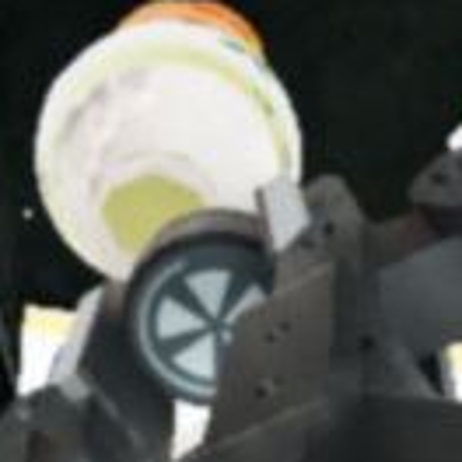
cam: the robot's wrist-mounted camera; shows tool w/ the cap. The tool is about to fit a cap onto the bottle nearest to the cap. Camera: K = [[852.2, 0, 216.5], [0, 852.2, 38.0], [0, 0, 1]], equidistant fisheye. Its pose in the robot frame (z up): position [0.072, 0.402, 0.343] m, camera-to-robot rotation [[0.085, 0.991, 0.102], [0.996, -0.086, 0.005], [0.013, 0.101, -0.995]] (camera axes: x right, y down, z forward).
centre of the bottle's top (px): (153, 231)
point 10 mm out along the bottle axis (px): (150, 249)
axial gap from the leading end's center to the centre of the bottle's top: 11.1 mm

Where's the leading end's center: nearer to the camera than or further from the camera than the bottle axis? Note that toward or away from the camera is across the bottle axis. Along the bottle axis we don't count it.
further

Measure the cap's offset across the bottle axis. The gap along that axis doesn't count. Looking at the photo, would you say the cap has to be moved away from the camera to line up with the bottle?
No
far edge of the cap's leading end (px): (213, 372)

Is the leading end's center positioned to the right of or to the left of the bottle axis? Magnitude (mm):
12.7 mm right

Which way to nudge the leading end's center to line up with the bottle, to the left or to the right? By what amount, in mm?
12.7 mm left

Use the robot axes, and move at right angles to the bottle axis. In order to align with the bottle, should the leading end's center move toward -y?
yes
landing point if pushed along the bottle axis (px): (218, 270)

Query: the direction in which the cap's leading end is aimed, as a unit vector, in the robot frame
[0.06, 0.04, -1.00]

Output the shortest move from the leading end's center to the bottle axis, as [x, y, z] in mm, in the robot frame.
[-8.9, -11.5, 0.0]
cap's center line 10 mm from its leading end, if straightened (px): (220, 316)

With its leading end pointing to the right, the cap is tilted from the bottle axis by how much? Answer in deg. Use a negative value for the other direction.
3
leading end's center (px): (219, 293)
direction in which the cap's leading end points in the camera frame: [0.03, -0.04, 1.00]
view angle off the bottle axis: 19 degrees
